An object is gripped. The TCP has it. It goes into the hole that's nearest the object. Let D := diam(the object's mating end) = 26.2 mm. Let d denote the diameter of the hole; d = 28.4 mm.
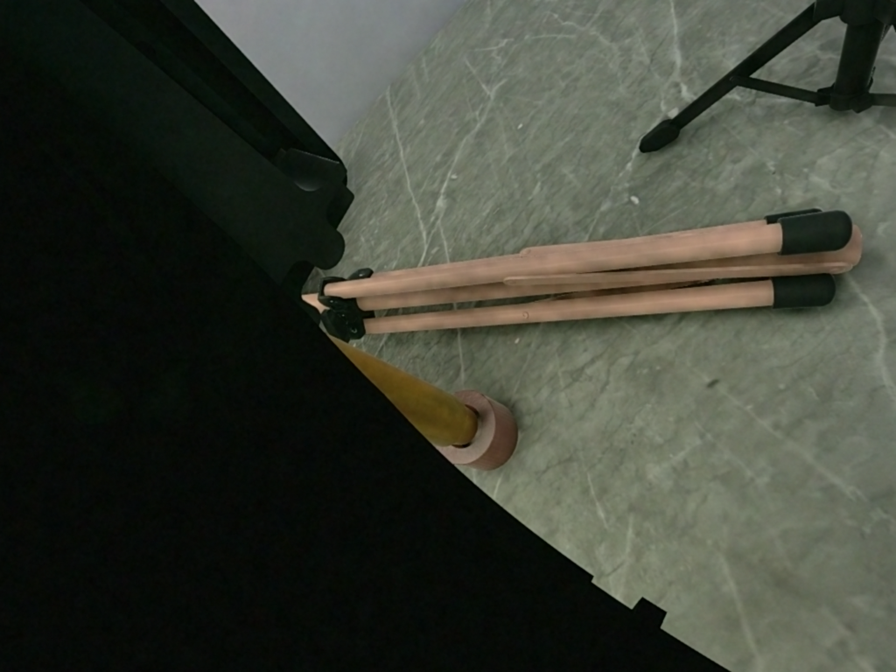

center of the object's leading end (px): (462, 426)
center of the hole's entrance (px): (462, 425)
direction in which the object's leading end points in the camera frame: [0.51, 0.34, 0.79]
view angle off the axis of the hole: 33.4 degrees
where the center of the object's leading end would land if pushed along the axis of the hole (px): (464, 426)
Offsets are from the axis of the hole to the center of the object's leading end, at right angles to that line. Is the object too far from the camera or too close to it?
Too close to the camera, by 1.7 mm.
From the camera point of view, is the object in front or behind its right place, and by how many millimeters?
In front, 1.7 mm
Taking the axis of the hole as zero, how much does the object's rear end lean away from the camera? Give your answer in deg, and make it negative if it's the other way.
-2.9
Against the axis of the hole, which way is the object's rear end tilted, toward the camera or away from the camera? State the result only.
toward
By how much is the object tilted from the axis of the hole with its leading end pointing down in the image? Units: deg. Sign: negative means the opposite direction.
-0.8
